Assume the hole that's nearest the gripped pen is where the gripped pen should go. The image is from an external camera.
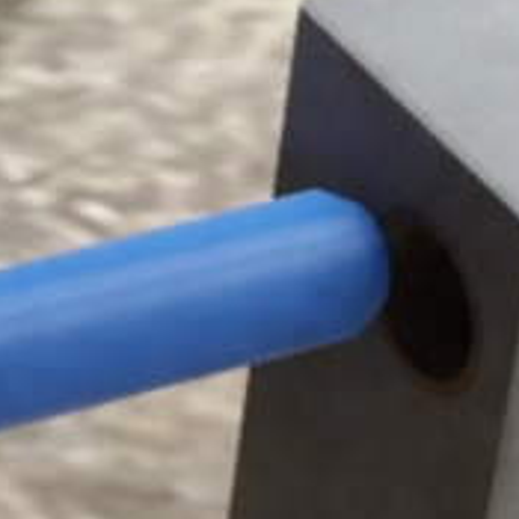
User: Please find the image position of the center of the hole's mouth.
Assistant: (423, 303)

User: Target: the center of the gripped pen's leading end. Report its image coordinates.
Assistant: (356, 257)

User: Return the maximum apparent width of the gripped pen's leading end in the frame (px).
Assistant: 143

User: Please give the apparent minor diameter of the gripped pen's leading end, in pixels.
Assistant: 75

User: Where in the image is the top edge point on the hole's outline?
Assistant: (397, 222)

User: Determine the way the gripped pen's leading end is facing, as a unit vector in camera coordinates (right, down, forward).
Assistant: [0.82, -0.26, 0.52]

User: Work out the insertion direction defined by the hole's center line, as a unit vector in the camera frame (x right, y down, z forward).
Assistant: [0.81, -0.30, 0.49]

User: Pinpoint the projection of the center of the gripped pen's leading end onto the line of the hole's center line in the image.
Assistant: (391, 313)

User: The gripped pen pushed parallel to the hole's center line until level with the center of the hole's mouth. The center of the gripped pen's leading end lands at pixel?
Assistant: (388, 247)

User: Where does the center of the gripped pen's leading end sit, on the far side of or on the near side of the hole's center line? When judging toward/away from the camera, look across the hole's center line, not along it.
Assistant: far side

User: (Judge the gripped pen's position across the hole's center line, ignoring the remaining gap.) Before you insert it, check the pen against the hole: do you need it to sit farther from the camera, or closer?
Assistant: Closer

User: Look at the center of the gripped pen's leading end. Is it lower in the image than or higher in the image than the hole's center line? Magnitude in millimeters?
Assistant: 4 mm higher

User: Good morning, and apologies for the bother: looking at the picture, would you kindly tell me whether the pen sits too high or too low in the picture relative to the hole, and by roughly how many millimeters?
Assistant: Too high, by 4 mm
